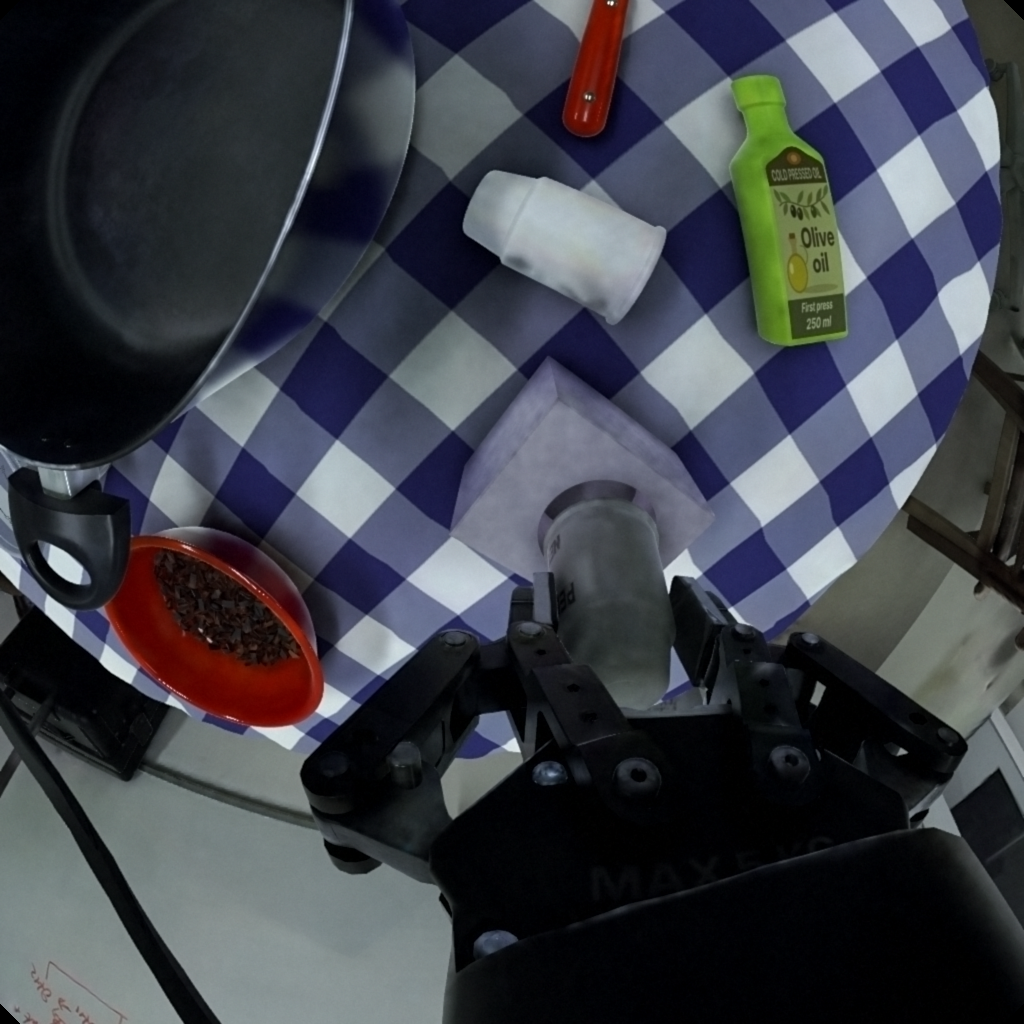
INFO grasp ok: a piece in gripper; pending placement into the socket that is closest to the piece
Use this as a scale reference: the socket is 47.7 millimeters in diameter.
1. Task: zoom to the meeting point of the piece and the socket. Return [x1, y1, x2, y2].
[390, 420, 710, 740]
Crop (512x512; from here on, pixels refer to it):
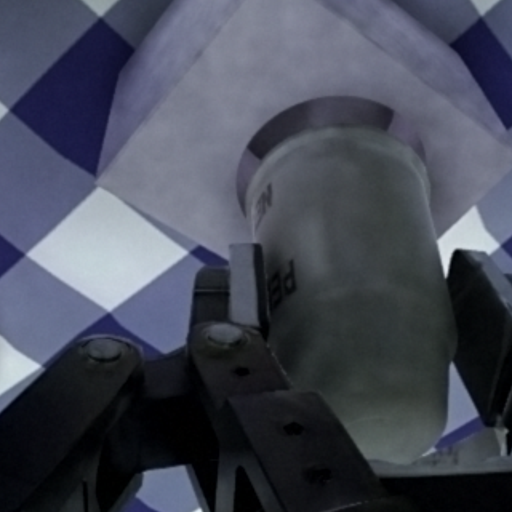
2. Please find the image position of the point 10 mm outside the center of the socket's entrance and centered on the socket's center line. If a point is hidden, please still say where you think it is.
(338, 205)
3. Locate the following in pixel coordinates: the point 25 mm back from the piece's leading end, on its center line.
(348, 269)
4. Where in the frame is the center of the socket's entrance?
(332, 181)
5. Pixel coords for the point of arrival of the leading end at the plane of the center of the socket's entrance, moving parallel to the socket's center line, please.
(336, 195)
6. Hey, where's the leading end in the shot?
(337, 200)
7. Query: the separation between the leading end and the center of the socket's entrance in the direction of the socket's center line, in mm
1.9 mm
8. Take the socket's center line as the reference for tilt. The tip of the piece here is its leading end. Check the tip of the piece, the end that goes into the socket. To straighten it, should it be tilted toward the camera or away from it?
Away from it
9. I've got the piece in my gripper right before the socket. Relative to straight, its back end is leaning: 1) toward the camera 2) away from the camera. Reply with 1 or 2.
2
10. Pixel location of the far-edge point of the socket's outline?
(349, 254)
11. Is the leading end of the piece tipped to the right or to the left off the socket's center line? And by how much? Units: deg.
right, 3 deg
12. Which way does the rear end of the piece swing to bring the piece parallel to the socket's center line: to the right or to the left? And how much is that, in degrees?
right, 3 deg
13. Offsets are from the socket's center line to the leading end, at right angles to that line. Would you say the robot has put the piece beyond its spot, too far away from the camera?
Yes
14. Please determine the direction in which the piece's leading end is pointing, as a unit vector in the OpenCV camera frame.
[0.05, -0.56, 0.82]
